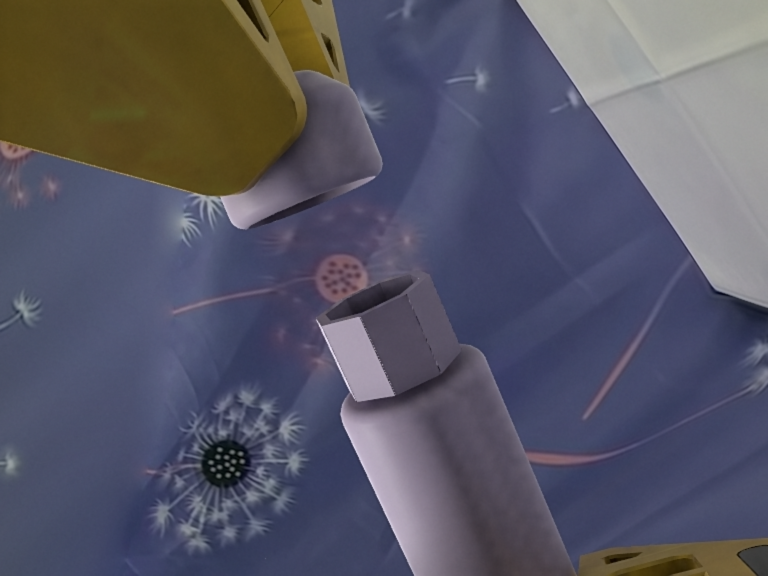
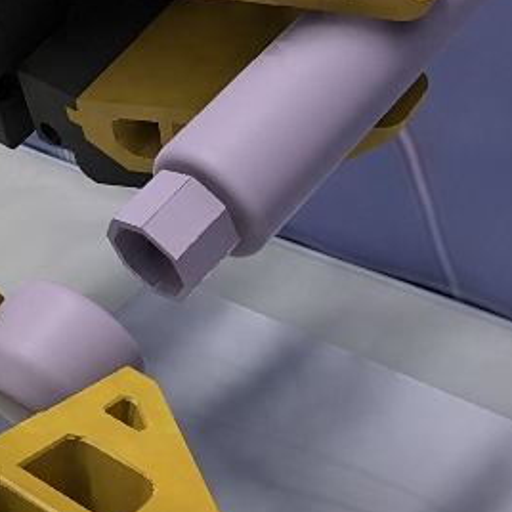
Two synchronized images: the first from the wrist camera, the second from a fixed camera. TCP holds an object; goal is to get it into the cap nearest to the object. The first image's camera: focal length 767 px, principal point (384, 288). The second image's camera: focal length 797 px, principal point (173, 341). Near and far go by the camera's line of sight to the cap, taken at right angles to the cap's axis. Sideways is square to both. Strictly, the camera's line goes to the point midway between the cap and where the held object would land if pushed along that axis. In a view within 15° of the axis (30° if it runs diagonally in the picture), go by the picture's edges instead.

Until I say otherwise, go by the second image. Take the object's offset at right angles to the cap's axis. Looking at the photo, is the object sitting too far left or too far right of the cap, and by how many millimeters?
Too far right, 1.4 mm

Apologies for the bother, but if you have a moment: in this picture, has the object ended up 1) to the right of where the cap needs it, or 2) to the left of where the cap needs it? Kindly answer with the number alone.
1

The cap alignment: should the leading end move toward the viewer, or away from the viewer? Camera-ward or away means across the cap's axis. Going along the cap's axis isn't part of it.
toward

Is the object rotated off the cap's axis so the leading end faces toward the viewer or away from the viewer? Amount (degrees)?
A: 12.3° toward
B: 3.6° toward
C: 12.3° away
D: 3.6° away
D

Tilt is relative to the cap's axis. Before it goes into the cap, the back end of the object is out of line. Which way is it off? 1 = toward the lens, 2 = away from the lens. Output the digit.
1
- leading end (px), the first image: (371, 296)
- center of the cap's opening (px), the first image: (311, 202)
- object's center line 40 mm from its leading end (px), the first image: (481, 544)
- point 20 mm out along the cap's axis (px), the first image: (369, 340)
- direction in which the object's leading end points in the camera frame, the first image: [-0.40, -0.90, -0.20]
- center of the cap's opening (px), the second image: (86, 326)
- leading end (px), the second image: (147, 262)
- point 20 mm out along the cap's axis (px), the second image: (164, 225)
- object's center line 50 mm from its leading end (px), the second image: (340, 64)
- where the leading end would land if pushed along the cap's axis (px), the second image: (91, 336)
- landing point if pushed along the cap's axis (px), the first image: (329, 194)
